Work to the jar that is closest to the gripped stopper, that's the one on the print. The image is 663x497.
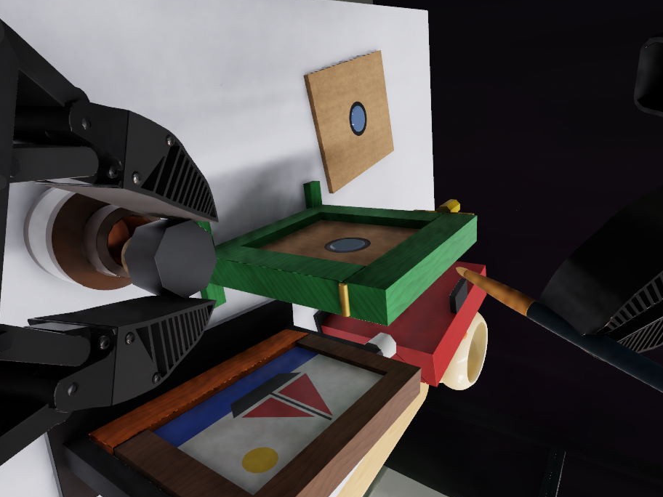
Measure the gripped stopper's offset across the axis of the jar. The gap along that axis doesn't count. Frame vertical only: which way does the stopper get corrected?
Toward the top
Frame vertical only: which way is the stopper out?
Toward the bottom
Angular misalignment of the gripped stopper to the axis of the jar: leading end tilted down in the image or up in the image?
down
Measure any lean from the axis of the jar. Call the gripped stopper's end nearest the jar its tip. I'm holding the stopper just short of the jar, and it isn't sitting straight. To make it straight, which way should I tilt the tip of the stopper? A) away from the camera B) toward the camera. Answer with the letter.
A
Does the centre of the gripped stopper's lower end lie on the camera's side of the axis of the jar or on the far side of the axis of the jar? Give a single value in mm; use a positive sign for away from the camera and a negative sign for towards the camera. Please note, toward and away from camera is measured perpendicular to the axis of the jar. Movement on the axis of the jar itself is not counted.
-3.6
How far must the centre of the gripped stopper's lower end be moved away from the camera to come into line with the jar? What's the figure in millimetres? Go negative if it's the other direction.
3.6
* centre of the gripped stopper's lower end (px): (141, 256)
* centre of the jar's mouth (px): (134, 242)
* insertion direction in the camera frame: [-0.83, -0.13, 0.54]
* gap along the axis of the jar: 13.7 mm
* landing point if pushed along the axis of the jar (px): (124, 252)
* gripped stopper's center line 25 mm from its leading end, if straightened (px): (176, 263)
